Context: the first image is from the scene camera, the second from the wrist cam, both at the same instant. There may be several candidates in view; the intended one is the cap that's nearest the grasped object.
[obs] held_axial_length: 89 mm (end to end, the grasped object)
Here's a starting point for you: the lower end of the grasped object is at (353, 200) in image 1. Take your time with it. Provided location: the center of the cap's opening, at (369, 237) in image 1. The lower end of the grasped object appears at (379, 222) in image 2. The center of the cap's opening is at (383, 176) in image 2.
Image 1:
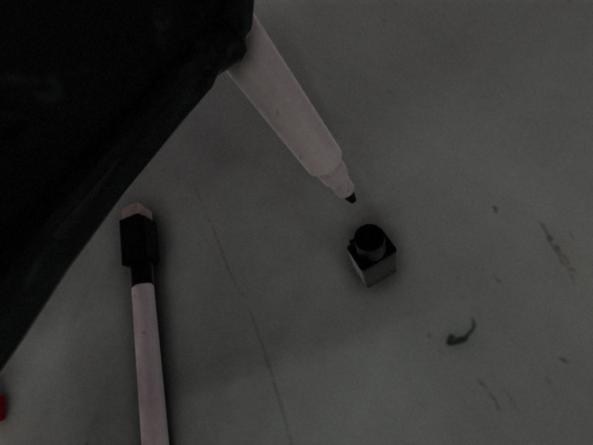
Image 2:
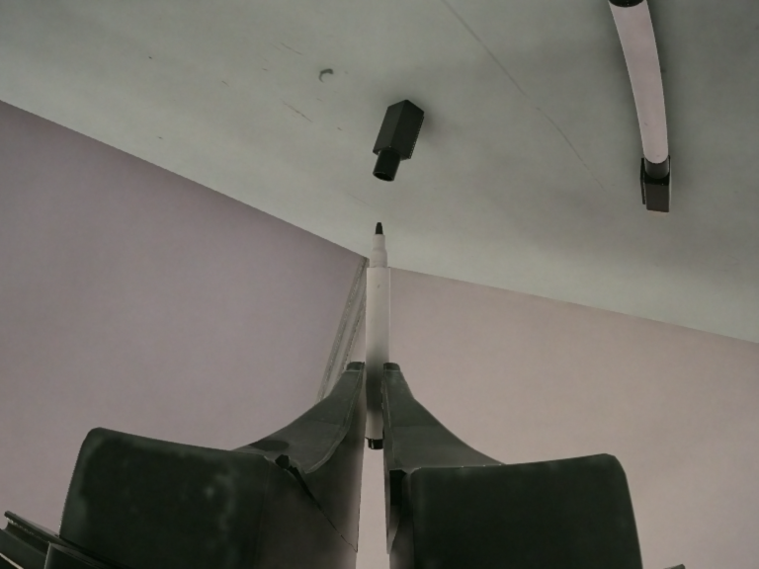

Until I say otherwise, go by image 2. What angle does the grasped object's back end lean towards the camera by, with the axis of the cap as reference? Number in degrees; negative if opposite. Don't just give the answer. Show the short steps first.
If it were straight, the grasped object would be seen about 77° from end-on
It's seen about 76° from end-on
Its back end leans 77 - 76 = 1° towards the camera, so its leading end points away from the camera
Answer: 1
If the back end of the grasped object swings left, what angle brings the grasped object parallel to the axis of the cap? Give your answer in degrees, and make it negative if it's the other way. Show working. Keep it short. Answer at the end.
Leading end at (379, 222)
50 mm back along its center line: (377, 350)
If it were straight, that would be at (341, 345)
The difference has a component of 36.4 px right
At about 2.6 px/mm, that's 36.4 / 2.6 = 14.0 mm
Its back end leans asin(14.0 / 50) = 16° that way, so its leading end points left
Answer: 16
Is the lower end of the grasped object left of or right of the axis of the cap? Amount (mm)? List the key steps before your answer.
Leading end at (379, 222), cap at (383, 176)
Gap along the axis ≈ 18.0 mm
Pushed straight in, it lands at (392, 181)
Its miss has a component of 9.9 px right
Scale that way ≈ 2.5 px/mm
Offset = 9.9 / 2.5 = 4.0 mm
Answer: right, 4.0 mm
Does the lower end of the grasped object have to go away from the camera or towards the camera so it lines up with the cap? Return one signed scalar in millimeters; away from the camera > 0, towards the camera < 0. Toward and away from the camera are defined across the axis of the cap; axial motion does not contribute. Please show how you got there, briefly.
Image 2: leading end at (379, 222), cap at (383, 176)
Image 1: leading end at (353, 200), cap at (369, 237)
Let g be the gap along the axis, d the offset away from image 2's camera, and s the offset to the right in image 2
s ≈ 4.0 mm
In image 2 it looks 17.6 mm out along the axis: 0.94 g + 0.33 d = 17.6
In image 1 it looks 10.4 mm out along the axis: 0.38 g + 0.75 d + 0.54 s = 10.4
Solving: g = 18.1 mm, d = 1.8 mm
Answer: -1.8
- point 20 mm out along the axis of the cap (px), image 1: (363, 208)
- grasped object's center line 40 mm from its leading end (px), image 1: (273, 90)
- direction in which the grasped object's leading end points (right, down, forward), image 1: [0.49, 0.47, 0.73]
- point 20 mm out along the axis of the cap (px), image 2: (368, 223)
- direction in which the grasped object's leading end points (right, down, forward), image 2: [0.01, -1.00, 0.08]
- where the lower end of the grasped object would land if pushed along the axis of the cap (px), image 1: (359, 227)
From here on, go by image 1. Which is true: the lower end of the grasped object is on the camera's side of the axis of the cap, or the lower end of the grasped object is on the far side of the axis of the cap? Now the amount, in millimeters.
far side, 3.9 mm
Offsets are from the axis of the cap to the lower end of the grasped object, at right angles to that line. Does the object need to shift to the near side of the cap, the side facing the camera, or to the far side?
near
